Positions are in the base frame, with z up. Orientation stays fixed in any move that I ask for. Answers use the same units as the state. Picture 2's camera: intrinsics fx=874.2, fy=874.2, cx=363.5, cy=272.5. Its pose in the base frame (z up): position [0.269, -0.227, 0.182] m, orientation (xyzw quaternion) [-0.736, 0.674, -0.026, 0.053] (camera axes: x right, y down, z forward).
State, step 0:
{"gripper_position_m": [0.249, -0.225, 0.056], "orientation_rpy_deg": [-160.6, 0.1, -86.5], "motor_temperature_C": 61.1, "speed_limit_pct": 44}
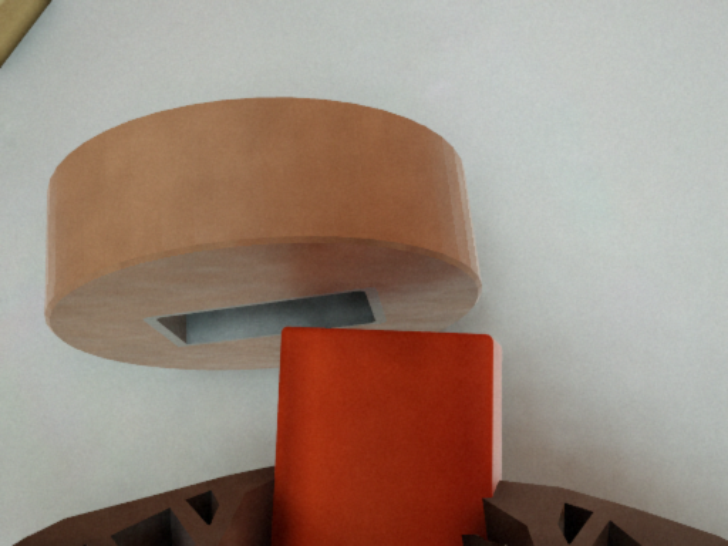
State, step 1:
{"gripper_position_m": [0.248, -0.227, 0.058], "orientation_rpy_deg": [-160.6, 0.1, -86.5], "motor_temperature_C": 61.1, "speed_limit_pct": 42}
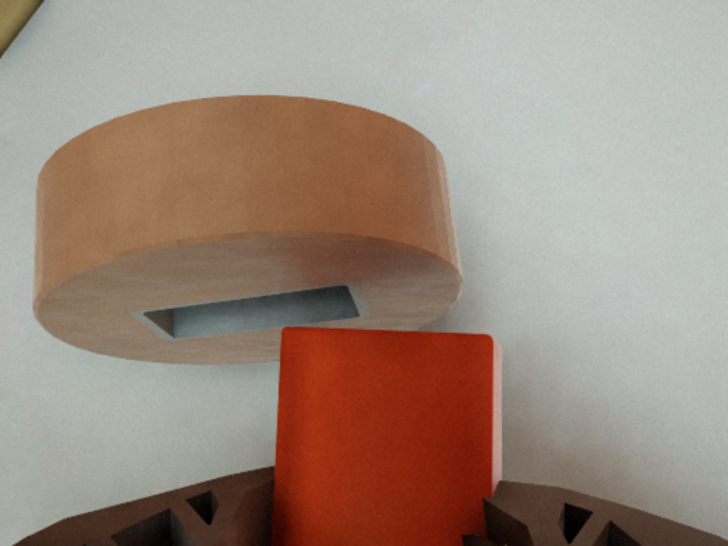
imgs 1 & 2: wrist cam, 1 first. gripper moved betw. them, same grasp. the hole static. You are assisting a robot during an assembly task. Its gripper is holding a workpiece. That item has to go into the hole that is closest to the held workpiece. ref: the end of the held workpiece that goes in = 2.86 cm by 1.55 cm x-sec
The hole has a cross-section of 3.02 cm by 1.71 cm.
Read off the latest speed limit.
42%
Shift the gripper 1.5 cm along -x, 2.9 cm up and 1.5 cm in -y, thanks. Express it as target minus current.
[-0.015, -0.015, 0.029]
